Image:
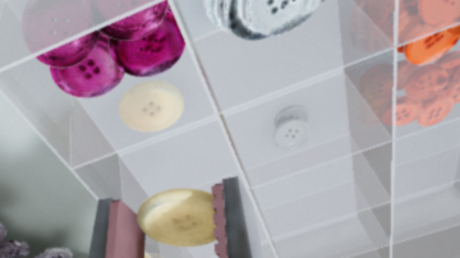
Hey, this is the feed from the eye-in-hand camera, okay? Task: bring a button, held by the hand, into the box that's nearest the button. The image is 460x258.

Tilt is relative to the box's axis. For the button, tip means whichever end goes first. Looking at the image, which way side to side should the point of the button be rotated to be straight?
Left
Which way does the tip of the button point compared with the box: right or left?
Right
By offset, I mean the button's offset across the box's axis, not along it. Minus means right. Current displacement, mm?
-4 mm
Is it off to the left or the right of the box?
right
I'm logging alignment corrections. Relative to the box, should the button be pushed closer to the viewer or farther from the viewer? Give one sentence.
It should be pushed farther from the viewer.
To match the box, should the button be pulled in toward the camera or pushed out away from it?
Pushed out
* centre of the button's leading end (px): (184, 214)
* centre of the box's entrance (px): (165, 180)
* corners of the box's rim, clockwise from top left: (72, 169), (216, 115), (247, 189), (126, 229)
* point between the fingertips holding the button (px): (175, 209)
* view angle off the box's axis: 52°
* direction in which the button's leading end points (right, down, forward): [0.05, -0.71, 0.70]
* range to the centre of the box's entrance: 16.8 cm
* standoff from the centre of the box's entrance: 28 mm
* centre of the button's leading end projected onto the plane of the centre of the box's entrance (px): (170, 151)
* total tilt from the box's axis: 10°
